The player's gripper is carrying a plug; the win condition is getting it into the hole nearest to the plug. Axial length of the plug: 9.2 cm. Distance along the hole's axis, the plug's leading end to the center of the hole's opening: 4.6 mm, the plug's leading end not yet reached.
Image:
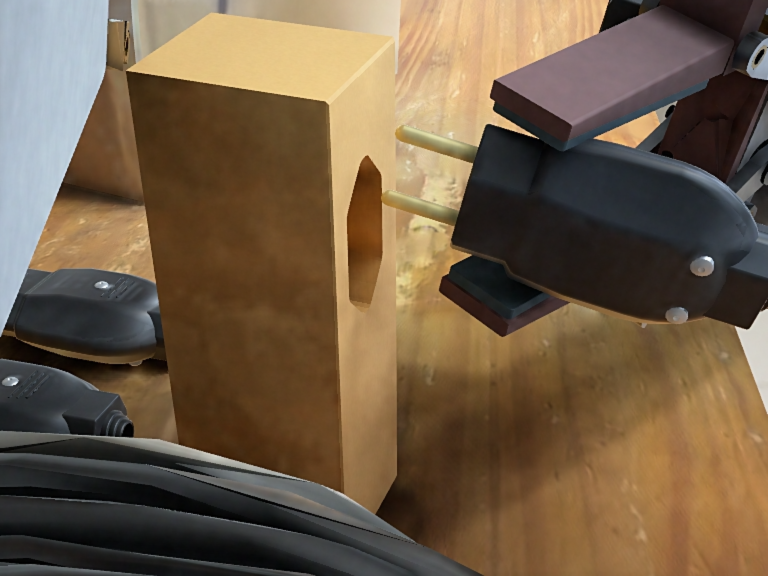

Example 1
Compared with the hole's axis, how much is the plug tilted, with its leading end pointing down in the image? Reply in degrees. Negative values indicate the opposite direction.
-7
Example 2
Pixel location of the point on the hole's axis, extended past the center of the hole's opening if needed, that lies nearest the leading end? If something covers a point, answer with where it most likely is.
[384, 240]
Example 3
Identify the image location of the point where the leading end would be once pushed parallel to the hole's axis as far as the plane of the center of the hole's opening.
[369, 160]
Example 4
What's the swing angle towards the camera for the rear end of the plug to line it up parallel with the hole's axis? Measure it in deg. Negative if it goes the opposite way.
13
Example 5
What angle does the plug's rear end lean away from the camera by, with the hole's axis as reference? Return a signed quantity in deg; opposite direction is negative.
13
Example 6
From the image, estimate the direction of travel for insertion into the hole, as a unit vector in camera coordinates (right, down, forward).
[-0.93, -0.19, 0.31]
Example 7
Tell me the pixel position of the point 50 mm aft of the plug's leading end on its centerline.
[603, 230]
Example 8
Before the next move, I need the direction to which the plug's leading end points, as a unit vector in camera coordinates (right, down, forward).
[-0.95, -0.30, 0.07]
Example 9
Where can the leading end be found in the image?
[388, 163]
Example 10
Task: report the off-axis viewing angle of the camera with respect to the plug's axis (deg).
84°
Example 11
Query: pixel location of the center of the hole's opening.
[365, 237]
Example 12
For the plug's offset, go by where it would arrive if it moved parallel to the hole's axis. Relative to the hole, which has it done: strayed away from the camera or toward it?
toward
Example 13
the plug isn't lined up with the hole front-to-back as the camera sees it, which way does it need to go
back, away from the camera
